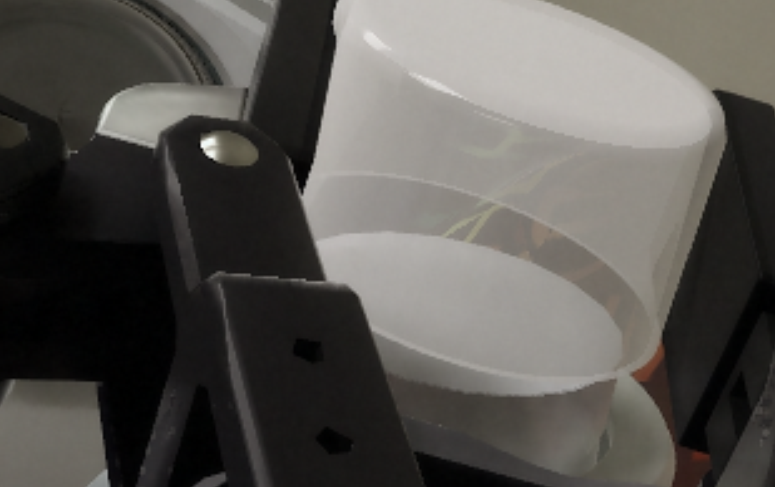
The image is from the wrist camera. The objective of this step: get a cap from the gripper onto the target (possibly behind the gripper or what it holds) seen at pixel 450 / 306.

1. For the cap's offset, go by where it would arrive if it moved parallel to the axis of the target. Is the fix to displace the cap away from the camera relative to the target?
Yes
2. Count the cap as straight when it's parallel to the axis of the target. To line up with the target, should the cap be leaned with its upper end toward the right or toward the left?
Its upper end should be leaned toward the left.
